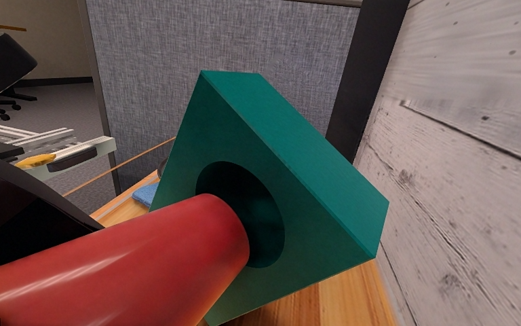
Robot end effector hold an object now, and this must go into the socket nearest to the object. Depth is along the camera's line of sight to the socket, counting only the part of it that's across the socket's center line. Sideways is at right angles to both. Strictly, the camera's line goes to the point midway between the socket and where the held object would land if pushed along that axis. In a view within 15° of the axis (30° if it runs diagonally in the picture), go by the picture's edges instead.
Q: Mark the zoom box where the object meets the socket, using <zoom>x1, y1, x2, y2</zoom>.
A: <zoom>60, 56, 330, 326</zoom>
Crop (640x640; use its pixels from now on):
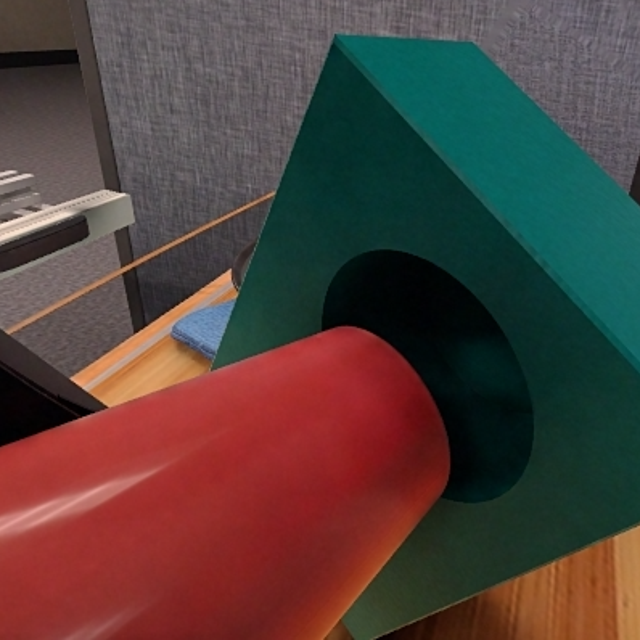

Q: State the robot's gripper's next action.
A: Move the object 10.3 mm to the near side. Then push it straight in.

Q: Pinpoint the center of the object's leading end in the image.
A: [377, 415]

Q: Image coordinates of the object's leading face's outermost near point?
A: [425, 380]

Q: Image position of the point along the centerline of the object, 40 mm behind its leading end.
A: [99, 609]

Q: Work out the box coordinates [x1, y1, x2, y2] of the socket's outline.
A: [322, 250, 533, 502]

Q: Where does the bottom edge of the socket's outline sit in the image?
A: [493, 499]

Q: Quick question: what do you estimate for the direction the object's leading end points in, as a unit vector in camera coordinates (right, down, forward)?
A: [0.60, -0.28, 0.75]

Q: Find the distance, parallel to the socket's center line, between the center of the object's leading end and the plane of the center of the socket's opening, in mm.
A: 2.3 mm

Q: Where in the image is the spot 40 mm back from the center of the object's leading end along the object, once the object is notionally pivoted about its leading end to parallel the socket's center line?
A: [104, 616]

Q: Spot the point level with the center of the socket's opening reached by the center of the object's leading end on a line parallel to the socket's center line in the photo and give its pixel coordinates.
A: [386, 408]
